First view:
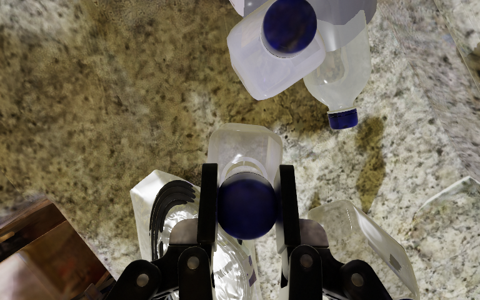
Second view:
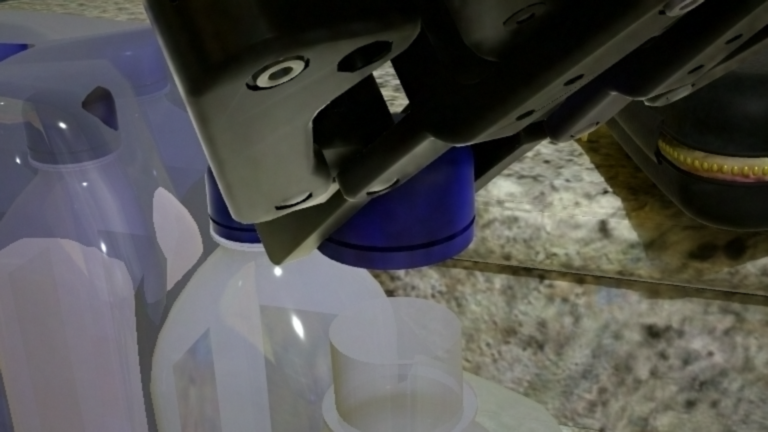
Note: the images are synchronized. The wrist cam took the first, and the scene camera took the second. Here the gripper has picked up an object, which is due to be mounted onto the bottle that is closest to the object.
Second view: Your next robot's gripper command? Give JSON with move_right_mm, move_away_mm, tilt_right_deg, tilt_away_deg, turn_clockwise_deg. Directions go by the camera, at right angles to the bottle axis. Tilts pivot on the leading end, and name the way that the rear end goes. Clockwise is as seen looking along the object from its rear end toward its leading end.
{"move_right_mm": -0.4, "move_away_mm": 0.0, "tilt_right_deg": 0, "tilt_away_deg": 1, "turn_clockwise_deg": 0}
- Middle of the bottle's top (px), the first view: (244, 186)
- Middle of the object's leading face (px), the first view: (246, 198)
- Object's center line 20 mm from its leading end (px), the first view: (247, 214)
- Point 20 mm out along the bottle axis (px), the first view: (245, 197)
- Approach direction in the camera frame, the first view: [0.00, -0.16, 0.99]
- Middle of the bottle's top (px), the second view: (394, 328)
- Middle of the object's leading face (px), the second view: (393, 233)
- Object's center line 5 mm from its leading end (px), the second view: (392, 208)
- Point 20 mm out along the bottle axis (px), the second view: (391, 235)
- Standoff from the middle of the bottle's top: 20.6 mm
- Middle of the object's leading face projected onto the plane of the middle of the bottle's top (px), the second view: (397, 328)
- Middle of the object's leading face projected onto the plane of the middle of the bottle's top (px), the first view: (245, 187)
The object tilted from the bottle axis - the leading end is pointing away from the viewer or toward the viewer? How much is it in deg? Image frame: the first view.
Toward, 1°
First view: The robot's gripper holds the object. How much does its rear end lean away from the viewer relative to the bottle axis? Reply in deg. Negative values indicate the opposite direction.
1
